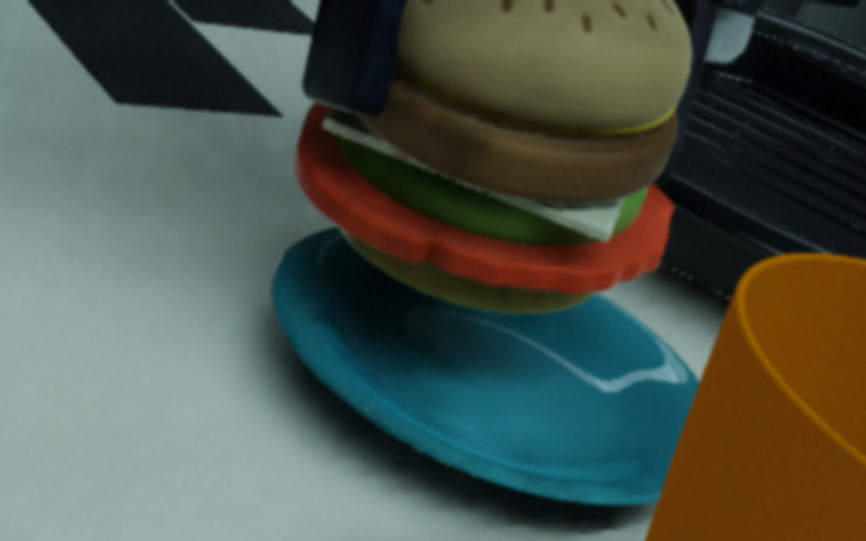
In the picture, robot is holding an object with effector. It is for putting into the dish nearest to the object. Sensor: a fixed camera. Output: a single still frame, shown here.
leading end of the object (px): [466, 242]
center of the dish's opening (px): [502, 347]
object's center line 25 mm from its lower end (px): [498, 136]
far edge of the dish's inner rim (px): [532, 267]
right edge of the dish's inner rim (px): [705, 435]
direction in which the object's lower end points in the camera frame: [-0.23, 0.80, 0.56]
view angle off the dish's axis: 64°
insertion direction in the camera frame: [-0.33, 0.79, 0.51]
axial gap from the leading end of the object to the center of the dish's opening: 11 mm
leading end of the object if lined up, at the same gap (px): [522, 303]
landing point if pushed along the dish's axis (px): [448, 286]

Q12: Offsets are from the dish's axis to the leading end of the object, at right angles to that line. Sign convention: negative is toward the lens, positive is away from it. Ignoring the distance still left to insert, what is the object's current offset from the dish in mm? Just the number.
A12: 17

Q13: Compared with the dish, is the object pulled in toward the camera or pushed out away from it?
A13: Pushed out

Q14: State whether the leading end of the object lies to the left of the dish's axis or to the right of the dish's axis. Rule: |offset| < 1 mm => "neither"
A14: left

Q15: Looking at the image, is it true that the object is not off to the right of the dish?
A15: Yes

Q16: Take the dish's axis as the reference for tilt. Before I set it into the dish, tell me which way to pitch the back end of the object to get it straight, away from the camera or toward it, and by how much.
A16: Away from the camera by 4°

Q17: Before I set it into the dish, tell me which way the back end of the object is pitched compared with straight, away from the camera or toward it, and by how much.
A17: Toward the camera by 4°
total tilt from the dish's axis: 6°
